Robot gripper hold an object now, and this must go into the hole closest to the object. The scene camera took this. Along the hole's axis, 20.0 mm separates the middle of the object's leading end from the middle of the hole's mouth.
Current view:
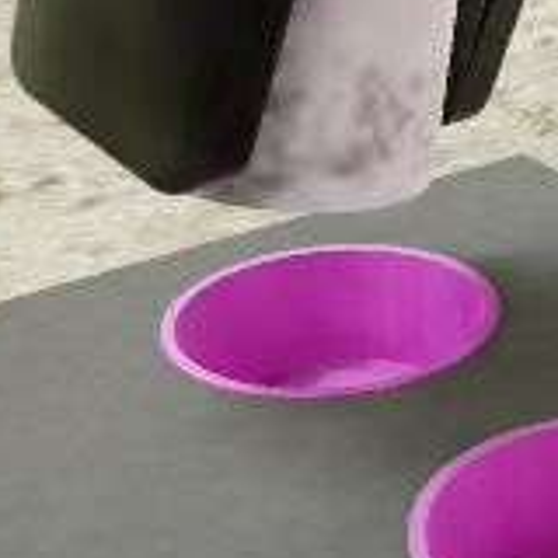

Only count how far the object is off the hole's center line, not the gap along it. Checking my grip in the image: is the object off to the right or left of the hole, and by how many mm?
Left, 3.9 mm

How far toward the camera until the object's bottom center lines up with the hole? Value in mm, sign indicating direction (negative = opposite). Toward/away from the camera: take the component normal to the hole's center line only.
-7.8

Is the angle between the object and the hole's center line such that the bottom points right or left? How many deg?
left, 11°

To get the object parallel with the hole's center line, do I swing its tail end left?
yes
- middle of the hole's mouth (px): (330, 313)
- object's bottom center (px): (271, 152)
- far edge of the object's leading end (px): (268, 102)
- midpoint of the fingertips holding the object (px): (262, 110)
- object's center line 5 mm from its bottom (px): (276, 96)
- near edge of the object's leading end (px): (276, 211)
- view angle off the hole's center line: 64°
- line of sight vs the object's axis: 71°
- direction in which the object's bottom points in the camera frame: [-0.14, 0.88, 0.46]
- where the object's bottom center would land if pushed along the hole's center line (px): (294, 353)
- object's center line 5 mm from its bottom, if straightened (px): (265, 96)
